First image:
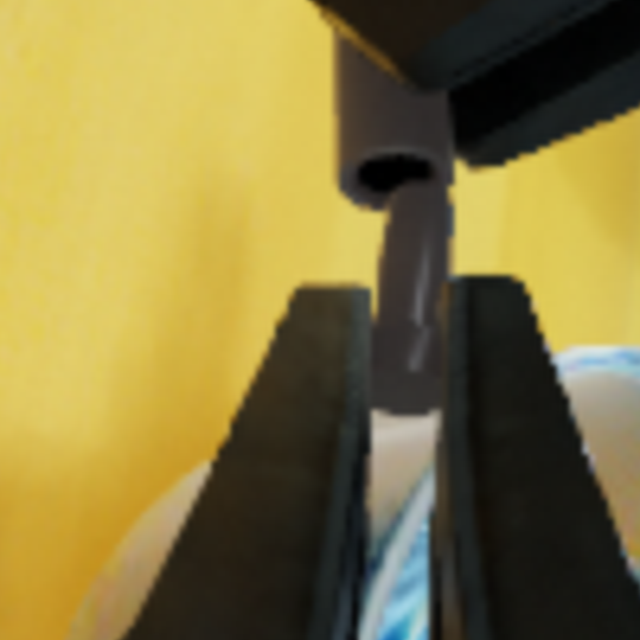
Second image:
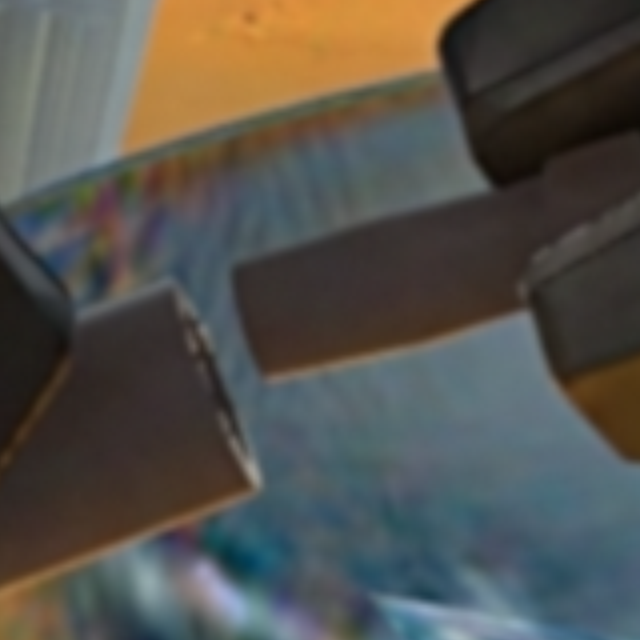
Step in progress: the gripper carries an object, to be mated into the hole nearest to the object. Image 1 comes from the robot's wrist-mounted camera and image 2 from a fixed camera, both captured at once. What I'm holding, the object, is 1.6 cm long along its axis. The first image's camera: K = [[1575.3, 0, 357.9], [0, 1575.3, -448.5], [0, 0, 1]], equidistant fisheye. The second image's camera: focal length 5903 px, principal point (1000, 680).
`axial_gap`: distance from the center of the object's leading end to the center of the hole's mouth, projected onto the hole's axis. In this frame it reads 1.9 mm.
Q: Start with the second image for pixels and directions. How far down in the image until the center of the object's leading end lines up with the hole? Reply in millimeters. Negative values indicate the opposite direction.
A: 2

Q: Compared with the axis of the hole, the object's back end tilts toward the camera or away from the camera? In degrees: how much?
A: 3° toward
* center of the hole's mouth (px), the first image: (395, 179)
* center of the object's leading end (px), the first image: (421, 201)
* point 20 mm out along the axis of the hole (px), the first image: (402, 425)
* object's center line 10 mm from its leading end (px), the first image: (410, 317)
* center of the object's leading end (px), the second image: (248, 323)
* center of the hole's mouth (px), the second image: (215, 384)
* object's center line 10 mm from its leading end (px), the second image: (507, 250)
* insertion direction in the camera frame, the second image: [-0.93, 0.36, -0.01]
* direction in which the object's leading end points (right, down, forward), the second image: [-0.96, 0.27, 0.04]
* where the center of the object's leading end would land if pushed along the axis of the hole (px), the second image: (199, 341)
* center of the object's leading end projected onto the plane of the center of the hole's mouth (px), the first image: (420, 179)

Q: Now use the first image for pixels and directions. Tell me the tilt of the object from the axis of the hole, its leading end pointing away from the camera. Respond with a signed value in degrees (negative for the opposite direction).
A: 2
